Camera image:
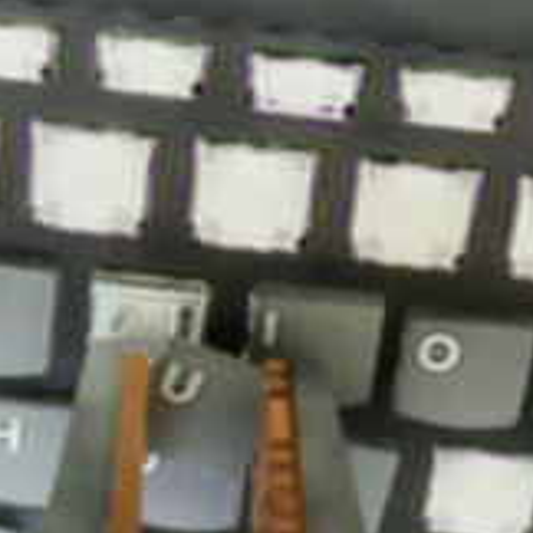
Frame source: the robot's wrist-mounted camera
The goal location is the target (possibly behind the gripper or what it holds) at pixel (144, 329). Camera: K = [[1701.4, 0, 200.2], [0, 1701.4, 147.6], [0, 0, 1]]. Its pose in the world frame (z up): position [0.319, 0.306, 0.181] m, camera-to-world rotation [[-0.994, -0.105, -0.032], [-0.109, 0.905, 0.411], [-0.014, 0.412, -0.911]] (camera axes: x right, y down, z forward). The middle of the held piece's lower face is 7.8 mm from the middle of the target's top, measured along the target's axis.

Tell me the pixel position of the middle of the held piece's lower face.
[203, 407]
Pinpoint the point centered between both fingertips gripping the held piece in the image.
[201, 408]
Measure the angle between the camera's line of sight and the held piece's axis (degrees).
33 degrees
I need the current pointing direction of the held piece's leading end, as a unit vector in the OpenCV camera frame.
[0.00, -0.41, 0.91]
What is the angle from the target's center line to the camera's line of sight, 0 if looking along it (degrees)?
31 degrees
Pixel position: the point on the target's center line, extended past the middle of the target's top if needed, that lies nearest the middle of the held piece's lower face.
[141, 363]
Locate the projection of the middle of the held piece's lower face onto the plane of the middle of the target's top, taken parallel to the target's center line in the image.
[204, 371]
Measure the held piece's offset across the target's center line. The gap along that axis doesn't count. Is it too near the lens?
No
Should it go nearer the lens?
Yes
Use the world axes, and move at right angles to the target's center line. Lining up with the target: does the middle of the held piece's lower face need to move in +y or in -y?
-y
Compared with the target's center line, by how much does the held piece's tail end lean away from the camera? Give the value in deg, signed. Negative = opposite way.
0
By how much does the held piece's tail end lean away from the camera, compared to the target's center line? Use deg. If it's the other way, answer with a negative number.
0
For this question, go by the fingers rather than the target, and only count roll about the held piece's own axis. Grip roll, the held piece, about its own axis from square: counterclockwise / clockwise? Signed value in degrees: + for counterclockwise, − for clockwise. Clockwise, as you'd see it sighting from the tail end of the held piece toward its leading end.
-18
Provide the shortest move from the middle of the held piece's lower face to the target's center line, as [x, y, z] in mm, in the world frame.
[7.8, -5.0, 0.0]
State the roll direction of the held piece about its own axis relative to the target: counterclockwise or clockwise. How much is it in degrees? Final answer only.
clockwise, 18 degrees
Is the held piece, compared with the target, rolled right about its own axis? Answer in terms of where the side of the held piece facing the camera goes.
yes
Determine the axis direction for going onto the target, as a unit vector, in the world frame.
[0.00, 0.00, -1.00]
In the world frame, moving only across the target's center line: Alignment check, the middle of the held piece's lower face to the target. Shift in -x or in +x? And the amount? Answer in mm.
+x, 7.8 mm
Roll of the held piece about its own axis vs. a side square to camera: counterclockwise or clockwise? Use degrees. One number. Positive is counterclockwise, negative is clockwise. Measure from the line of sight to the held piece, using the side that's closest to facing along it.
-24
